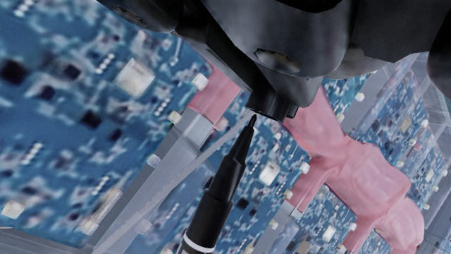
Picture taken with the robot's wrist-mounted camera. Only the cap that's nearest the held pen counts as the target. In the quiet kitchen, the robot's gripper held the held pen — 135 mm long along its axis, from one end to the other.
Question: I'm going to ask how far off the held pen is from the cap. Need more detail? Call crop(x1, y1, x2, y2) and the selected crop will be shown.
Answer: crop(180, 100, 310, 230)
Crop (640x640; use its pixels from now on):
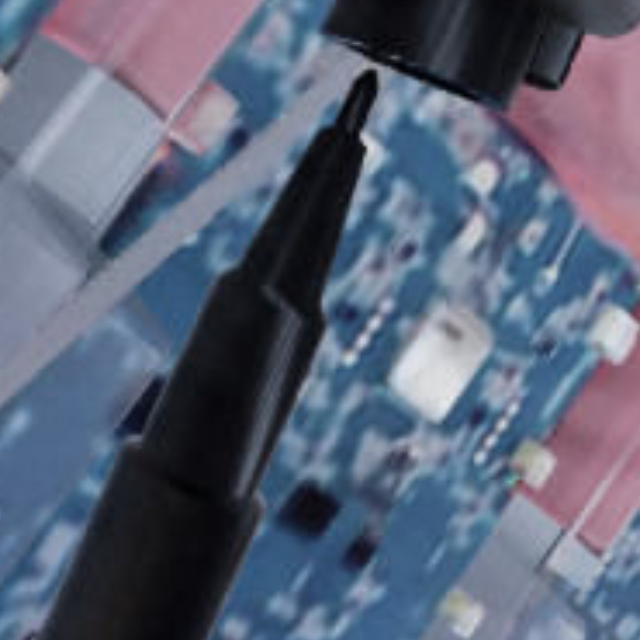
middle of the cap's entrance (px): [414, 70]
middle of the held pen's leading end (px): [373, 69]
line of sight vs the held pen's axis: 85 deg
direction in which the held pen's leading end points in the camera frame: [0.41, -0.91, -0.01]
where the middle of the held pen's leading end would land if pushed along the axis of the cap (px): [374, 66]
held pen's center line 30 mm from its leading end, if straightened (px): [174, 527]
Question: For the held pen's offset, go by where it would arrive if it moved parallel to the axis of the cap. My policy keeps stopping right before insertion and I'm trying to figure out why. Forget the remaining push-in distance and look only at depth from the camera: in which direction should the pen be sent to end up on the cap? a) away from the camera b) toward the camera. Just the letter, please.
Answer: b
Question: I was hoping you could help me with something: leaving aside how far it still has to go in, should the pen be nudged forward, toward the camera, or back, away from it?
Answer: forward
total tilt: 1 deg
